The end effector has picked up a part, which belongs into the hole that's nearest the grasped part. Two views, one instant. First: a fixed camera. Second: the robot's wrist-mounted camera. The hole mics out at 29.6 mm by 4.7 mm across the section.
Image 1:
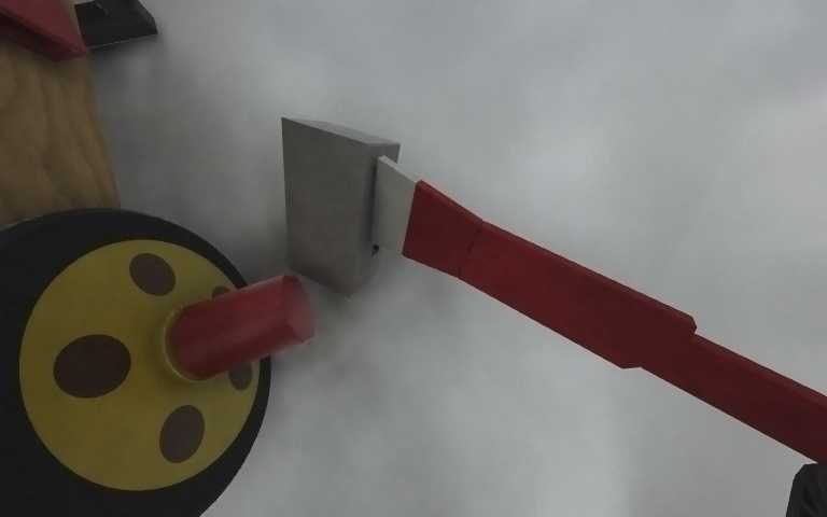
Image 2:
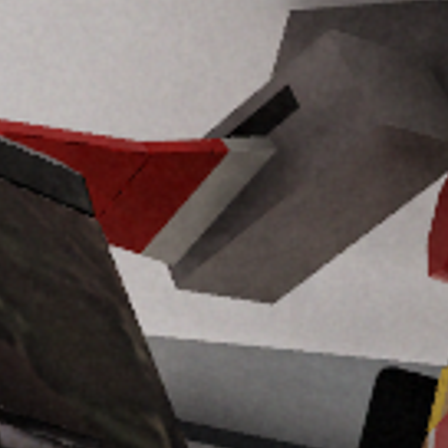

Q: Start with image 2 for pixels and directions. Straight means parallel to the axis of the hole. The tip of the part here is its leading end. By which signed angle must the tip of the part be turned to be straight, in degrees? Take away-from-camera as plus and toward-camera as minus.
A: -8°
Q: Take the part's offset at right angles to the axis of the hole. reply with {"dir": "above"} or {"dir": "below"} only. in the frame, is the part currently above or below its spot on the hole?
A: {"dir": "below"}
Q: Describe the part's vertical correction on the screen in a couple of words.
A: Move it up
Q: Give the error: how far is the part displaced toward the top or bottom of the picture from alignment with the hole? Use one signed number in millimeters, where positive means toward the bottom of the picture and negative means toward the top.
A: +9.3 mm
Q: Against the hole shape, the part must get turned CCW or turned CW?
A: CW
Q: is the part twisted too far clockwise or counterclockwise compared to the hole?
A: counterclockwise
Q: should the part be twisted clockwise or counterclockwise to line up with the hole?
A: clockwise
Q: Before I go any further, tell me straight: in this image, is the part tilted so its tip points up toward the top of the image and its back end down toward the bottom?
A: Yes
